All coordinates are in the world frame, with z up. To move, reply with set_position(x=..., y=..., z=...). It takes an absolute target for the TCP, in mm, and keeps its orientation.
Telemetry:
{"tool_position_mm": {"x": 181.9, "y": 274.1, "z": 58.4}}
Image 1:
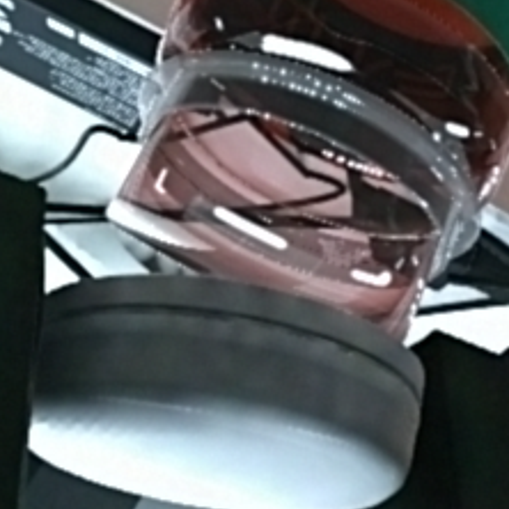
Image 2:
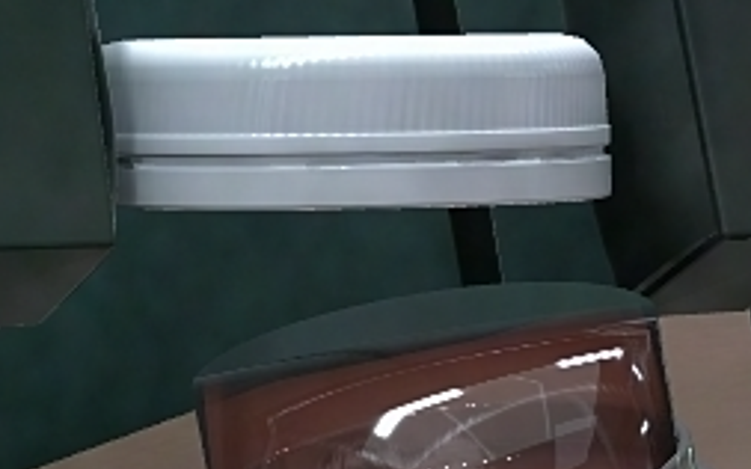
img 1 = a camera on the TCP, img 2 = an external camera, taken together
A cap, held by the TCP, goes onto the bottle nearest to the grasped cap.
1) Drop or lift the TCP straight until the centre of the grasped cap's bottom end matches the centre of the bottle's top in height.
set_position(x=181.9, y=274.1, z=47.4)
